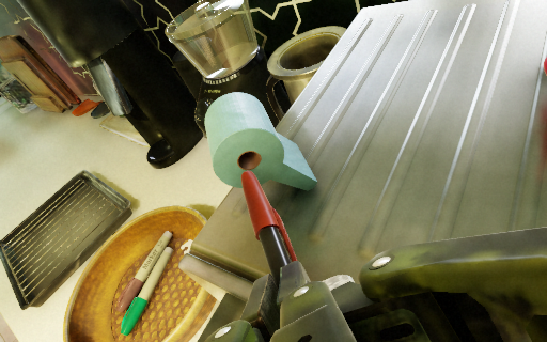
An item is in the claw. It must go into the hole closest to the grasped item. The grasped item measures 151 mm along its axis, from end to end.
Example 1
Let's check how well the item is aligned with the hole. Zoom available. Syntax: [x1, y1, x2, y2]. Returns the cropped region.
[150, 130, 260, 240]
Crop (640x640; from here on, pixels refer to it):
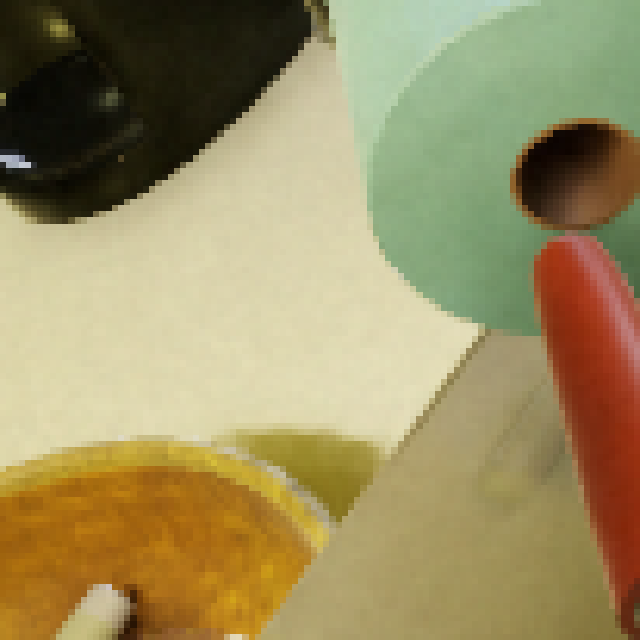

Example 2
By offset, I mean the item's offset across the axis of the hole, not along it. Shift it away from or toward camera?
Away

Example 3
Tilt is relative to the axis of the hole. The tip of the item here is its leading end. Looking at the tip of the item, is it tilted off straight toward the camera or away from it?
Toward

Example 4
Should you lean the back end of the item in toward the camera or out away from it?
toward

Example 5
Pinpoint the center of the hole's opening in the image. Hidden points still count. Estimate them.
(580, 175)

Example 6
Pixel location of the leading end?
(568, 260)

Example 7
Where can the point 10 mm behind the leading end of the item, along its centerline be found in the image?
(597, 340)

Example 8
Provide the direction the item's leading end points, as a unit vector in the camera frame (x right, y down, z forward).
[-0.29, -0.65, 0.70]

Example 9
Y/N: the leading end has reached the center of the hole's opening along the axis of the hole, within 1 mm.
No

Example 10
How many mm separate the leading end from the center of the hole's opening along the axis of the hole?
12.8 mm

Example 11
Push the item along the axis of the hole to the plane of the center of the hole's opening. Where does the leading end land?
(540, 173)

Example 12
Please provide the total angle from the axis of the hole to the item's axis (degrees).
5 degrees
